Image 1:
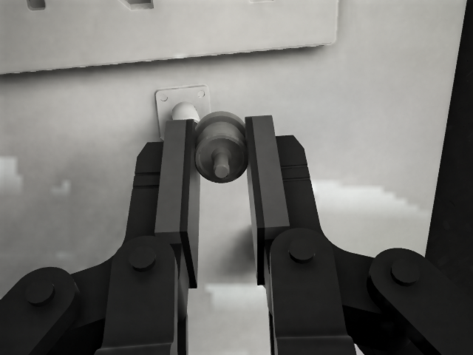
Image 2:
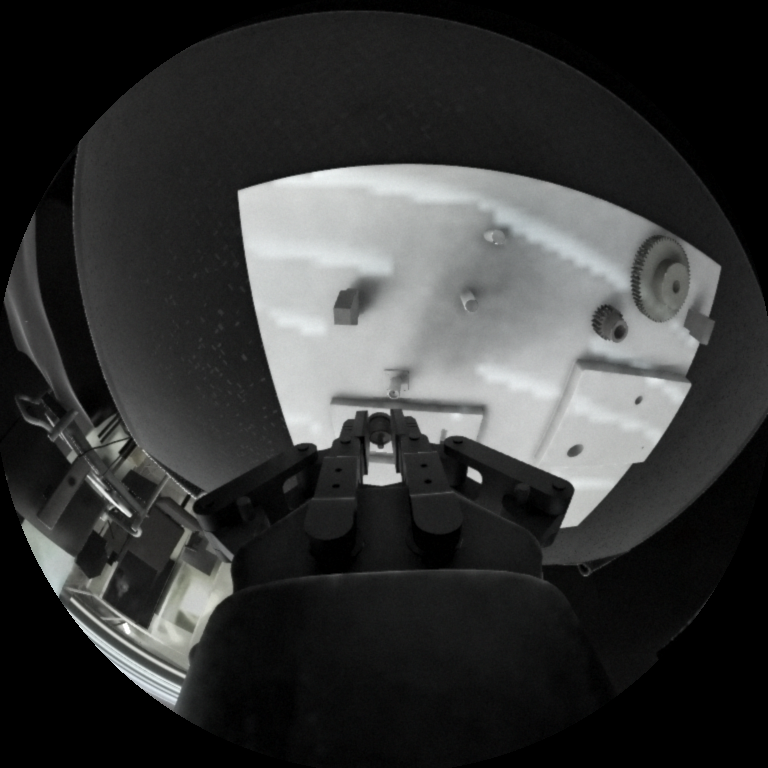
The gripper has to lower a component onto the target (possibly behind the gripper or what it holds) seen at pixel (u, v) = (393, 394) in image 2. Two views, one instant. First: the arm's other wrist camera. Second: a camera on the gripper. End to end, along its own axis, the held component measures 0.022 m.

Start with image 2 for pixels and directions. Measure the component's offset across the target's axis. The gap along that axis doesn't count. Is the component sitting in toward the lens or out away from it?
out
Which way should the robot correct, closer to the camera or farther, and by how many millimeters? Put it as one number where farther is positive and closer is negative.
-6.4 mm
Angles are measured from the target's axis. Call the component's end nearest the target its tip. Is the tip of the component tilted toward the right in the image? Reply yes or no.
no
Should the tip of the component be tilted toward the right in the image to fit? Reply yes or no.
yes
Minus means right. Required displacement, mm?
-5.3 mm
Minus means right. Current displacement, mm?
5.3 mm
